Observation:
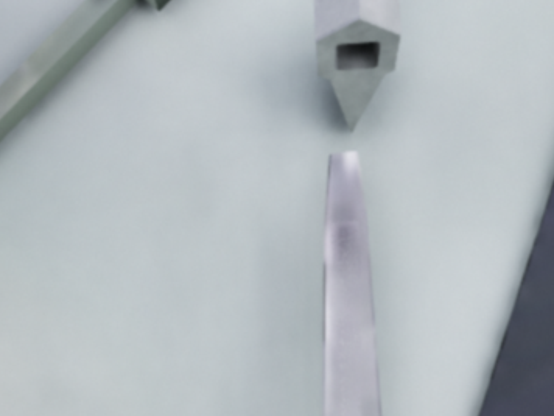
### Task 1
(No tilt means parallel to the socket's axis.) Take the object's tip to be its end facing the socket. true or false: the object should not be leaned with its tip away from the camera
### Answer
true
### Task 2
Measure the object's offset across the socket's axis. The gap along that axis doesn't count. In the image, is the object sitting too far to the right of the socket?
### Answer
No
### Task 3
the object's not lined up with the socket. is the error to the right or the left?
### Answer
to the left
